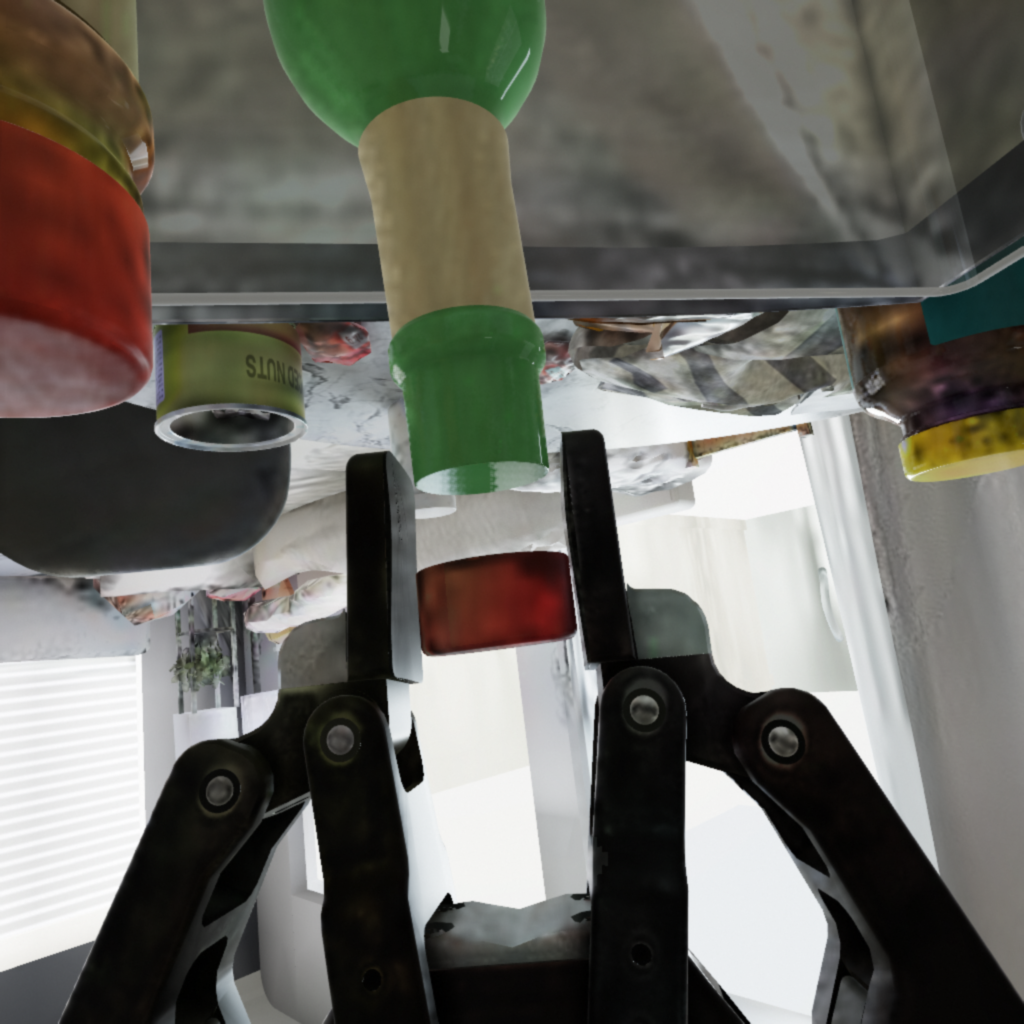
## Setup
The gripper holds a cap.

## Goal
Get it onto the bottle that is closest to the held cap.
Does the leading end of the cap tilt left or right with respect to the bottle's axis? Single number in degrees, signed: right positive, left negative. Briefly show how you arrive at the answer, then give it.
Leading end at (492, 565)
10 mm back along its center line: (499, 628)
If it were straight, that would be at (499, 628)
The difference has a component of 0.5 px right
At about 6.39 px/mm, that's 0.5 / 6.39 = 0.1 mm
Its rear end leans asin(0.1 / 10) = 1° that way, so its leading end points left
Final answer: -1
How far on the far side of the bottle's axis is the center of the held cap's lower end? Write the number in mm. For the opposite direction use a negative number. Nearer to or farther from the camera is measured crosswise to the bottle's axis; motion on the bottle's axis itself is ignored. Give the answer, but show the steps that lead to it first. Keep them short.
Leading end at (492, 565), bottle at (482, 479)
Gap along the axis ≈ 13.2 mm
Pushed straight on, it lands at (483, 485)
Its miss has a component of 5.6 px away from the camera
Scale that way ≈ 1.4 px/mm
Offset = 5.6 / 1.4 = 4.0 mm
Final answer: +4.0
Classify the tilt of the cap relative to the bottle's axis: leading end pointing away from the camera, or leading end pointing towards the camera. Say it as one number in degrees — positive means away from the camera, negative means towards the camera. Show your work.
If it were straight, the cap would be seen about 84° from end-on
It's seen about 82° from end-on
Its rear end leans 84 - 82 = 2° towards the camera, so its leading end points away from the camera
Final answer: +2
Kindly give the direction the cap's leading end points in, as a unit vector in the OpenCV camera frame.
[-0.12, -0.97, 0.21]
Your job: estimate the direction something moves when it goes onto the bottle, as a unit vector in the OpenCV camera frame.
[-0.12, -0.98, 0.18]
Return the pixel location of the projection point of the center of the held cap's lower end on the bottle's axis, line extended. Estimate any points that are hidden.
(492, 562)
